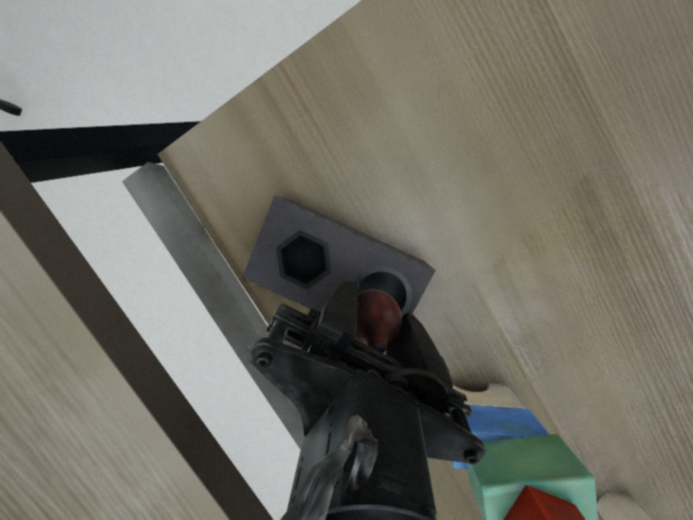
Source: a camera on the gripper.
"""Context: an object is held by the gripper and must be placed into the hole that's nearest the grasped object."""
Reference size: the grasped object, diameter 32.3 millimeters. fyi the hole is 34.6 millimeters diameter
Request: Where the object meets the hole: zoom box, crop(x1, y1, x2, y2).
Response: crop(300, 240, 430, 370)
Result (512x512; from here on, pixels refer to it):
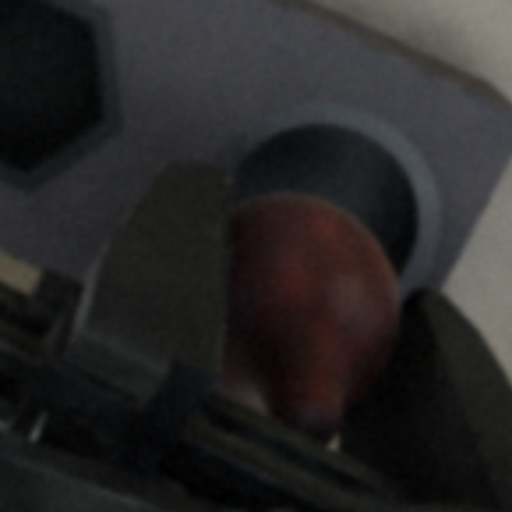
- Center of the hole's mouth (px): (319, 220)
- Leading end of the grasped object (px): (283, 276)
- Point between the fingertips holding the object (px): (290, 279)
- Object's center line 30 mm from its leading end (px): (300, 386)
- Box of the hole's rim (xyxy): [221, 124, 418, 314]
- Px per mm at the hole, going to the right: 5.7
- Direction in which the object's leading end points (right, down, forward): [0.02, -0.30, 0.95]
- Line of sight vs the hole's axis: 17 degrees
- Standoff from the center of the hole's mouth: 23.6 mm
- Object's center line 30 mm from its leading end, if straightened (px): (285, 356)
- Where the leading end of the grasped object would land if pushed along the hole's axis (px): (282, 230)

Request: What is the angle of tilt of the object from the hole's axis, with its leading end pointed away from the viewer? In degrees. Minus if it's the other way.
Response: -8

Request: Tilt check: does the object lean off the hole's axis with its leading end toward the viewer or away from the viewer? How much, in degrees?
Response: Toward, 8 degrees

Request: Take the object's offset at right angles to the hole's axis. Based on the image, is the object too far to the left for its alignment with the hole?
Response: Yes

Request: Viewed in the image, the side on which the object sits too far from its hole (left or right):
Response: Left

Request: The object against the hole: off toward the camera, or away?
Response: away
